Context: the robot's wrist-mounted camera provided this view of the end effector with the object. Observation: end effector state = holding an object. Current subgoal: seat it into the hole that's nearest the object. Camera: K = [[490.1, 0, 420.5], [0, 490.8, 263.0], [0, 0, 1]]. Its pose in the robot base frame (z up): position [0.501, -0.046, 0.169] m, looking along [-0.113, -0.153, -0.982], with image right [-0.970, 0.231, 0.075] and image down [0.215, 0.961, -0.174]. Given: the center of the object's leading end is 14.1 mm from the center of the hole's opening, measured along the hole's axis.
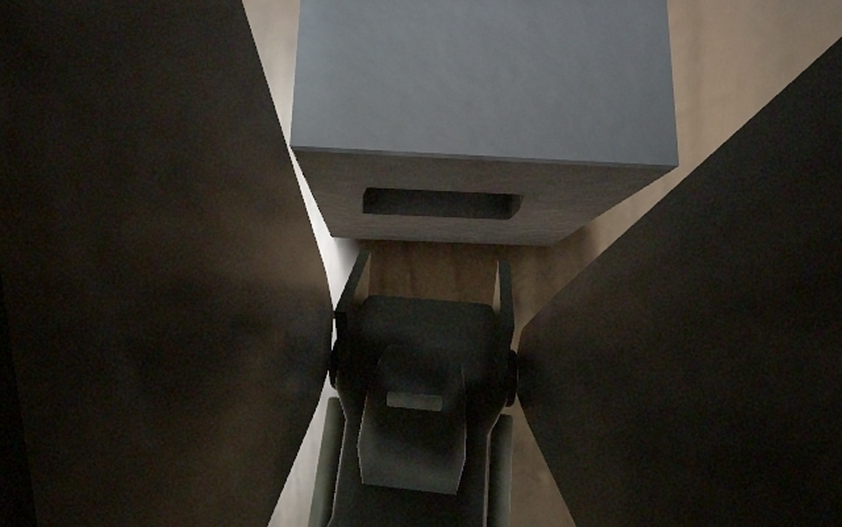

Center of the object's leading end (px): (433, 254)
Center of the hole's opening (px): (441, 205)
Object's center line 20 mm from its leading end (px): (423, 351)
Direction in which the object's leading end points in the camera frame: [0.10, -0.94, 0.33]
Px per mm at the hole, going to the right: 4.3
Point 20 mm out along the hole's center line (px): (439, 290)
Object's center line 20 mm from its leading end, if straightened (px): (431, 353)
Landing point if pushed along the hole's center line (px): (434, 189)
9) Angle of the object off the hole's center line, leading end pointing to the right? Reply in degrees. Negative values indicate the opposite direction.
4.3
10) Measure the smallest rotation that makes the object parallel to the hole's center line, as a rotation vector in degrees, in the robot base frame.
[-9, 2, 5]
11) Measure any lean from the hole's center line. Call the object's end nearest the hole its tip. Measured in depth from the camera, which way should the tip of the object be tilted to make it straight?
Toward the camera
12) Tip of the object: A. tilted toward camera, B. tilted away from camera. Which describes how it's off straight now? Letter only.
B
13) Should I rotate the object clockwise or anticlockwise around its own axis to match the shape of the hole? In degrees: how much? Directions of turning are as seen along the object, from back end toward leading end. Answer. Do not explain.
9.1° clockwise
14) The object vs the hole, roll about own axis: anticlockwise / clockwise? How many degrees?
9.1° anticlockwise
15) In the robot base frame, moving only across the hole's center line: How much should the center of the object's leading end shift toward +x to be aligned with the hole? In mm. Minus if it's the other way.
-2.5
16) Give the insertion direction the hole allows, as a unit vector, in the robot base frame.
[-0.25, -0.97, 0.00]
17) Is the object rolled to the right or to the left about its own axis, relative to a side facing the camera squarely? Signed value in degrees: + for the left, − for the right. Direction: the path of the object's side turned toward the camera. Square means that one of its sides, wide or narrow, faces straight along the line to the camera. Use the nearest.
4.7
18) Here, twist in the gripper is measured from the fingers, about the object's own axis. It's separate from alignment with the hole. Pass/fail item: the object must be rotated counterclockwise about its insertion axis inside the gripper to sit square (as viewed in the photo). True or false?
False
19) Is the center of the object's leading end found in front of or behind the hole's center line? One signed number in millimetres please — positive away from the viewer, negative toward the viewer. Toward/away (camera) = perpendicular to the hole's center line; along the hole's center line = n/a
-11.5
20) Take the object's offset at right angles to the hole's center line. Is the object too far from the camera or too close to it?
Too close to the camera, by 11.5 mm.
